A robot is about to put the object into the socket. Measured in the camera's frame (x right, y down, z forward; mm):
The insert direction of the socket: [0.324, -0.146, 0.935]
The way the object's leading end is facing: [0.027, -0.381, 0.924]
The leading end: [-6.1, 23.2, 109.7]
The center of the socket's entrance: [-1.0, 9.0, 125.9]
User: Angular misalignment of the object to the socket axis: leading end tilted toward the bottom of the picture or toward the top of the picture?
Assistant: Up
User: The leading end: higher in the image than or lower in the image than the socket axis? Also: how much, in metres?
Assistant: 0.0116 m lower
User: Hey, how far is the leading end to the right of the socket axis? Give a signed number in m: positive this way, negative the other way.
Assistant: +0.0012
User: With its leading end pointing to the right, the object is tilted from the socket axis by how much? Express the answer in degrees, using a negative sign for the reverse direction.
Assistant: -17
